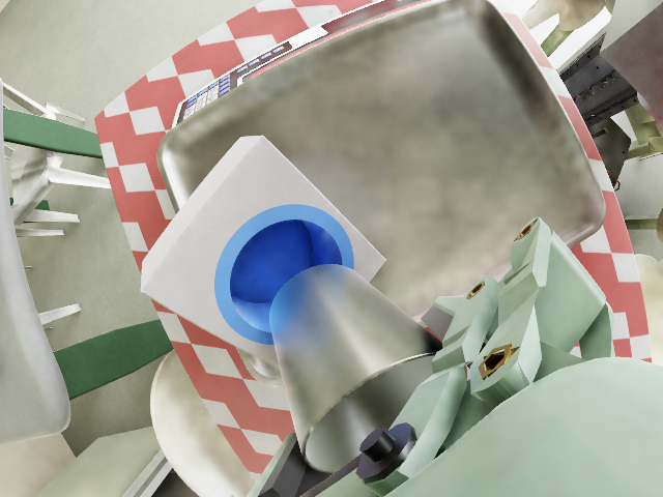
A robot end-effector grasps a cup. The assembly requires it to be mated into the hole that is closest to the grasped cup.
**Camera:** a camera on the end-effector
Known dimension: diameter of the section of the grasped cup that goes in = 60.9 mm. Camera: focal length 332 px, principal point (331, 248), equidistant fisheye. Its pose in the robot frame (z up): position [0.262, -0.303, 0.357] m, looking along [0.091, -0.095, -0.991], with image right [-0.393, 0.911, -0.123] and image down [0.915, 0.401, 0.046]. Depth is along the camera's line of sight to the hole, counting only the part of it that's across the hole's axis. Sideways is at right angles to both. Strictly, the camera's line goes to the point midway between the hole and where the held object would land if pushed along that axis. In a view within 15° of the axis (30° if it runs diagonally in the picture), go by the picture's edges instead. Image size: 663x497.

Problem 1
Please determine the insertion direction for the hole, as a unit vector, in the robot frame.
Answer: [0.00, -0.64, -0.77]
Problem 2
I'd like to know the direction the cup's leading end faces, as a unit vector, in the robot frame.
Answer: [-0.16, -0.58, -0.80]
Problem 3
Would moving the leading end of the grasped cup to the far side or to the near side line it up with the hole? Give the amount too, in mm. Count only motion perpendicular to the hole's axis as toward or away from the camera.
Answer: near side, 19.2 mm
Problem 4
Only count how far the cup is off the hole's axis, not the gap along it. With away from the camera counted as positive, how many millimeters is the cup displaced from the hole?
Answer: 19.2 mm
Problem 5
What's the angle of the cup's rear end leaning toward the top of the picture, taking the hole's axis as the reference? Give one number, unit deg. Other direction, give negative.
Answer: -10
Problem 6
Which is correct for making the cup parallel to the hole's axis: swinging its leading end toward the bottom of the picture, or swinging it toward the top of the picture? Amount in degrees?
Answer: down, 10 deg
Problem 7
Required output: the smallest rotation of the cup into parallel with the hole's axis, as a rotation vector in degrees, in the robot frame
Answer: [-4, -7, 6]
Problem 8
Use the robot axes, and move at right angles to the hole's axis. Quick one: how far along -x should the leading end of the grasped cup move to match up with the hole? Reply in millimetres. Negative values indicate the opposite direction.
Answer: +8.5
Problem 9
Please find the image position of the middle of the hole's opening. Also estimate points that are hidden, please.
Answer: (289, 279)
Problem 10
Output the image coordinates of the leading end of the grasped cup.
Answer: (320, 310)
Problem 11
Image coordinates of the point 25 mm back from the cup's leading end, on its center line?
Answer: (339, 340)
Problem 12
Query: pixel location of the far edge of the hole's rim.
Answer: (323, 312)
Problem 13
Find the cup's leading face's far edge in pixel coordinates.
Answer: (347, 335)
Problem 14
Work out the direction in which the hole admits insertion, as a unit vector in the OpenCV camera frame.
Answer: [-0.49, -0.29, 0.82]
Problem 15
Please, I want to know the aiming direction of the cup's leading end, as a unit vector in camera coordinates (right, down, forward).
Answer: [-0.37, -0.41, 0.83]
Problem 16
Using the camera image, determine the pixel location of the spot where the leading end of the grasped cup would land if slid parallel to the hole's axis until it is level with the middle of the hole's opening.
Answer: (310, 301)
